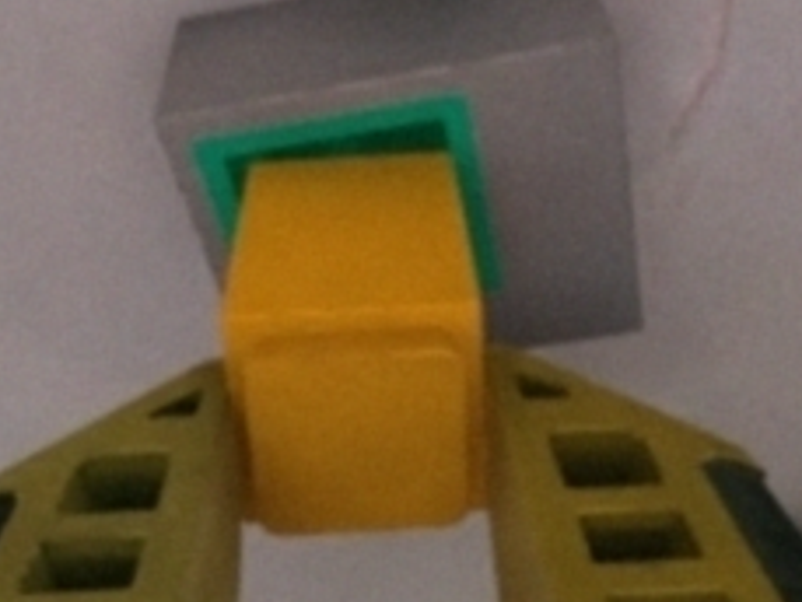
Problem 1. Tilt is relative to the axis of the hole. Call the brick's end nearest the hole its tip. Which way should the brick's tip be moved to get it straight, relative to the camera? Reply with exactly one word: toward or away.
toward
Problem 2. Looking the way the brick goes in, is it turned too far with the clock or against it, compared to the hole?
With it
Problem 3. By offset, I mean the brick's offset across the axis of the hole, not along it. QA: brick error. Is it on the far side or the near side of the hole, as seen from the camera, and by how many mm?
Far side, 1.9 mm
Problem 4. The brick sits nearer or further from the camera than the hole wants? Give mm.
Further, 1.9 mm.
